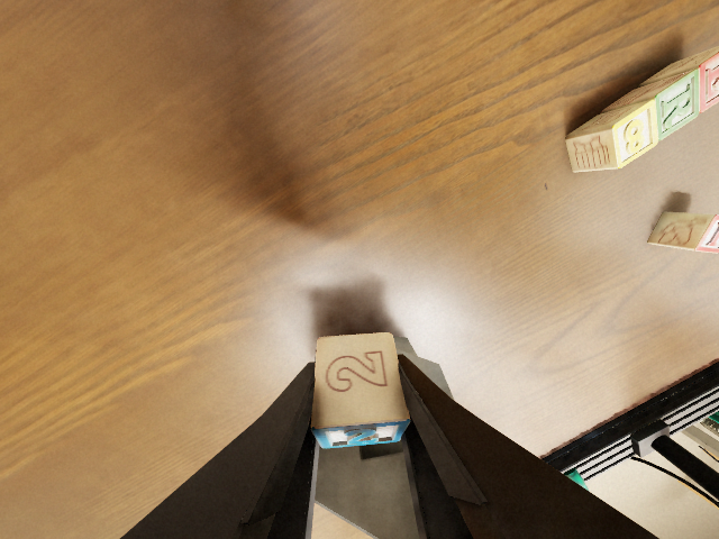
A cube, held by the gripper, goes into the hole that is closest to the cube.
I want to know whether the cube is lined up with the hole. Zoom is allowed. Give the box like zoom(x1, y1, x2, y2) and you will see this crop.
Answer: zoom(270, 310, 470, 510)
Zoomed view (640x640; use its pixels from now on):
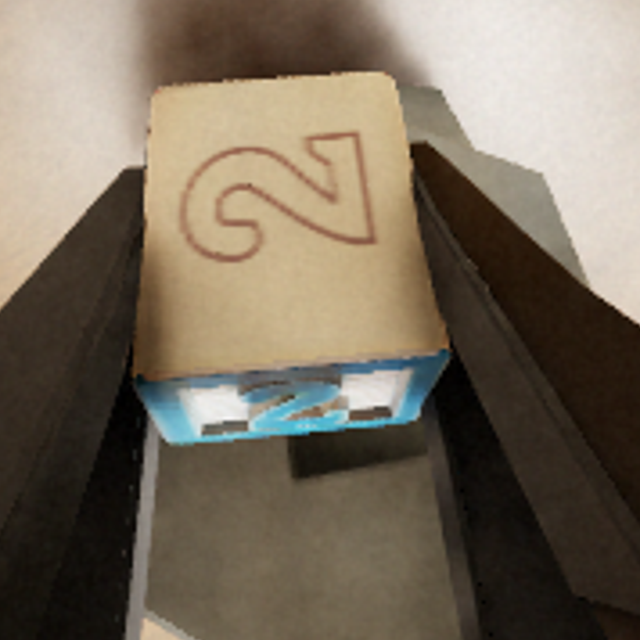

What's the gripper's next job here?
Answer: Turn the cube 4 degrees anticlockwise, as seen from its rear end. Move the cube 15 mm to the right and 3 mm toward the top of the picture. Then guide it straight in.

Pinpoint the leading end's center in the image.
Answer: (284,295)

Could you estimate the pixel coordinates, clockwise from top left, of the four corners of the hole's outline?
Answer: (265,261), (430,236), (489,443), (291,481)

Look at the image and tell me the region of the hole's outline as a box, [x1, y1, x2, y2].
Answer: [265, 236, 489, 481]

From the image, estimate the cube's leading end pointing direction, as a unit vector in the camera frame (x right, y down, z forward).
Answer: [0.00, 0.74, 0.68]

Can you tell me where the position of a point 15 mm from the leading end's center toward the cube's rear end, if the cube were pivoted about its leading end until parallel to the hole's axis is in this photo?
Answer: (285,252)

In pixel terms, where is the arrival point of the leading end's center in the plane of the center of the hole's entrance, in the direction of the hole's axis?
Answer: (282,365)
